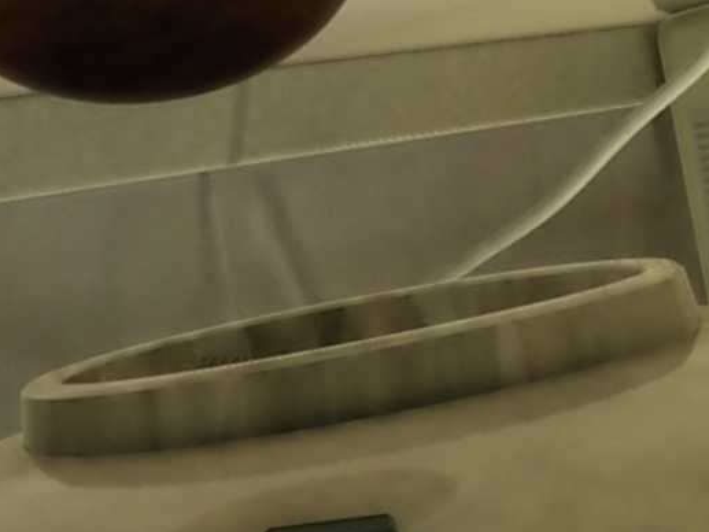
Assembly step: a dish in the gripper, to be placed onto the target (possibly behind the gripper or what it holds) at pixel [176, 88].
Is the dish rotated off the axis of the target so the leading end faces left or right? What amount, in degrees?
left, 1°
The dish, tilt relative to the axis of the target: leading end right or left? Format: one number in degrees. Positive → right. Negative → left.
-1
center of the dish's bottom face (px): (350, 316)
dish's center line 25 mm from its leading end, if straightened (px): (384, 504)
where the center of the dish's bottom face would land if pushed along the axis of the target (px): (304, 69)
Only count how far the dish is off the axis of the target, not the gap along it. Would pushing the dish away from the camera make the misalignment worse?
Yes
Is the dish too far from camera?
Yes
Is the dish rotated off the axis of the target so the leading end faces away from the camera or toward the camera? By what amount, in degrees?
0°
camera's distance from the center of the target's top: 19.6 cm
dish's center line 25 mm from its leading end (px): (387, 503)
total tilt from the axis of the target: 1°
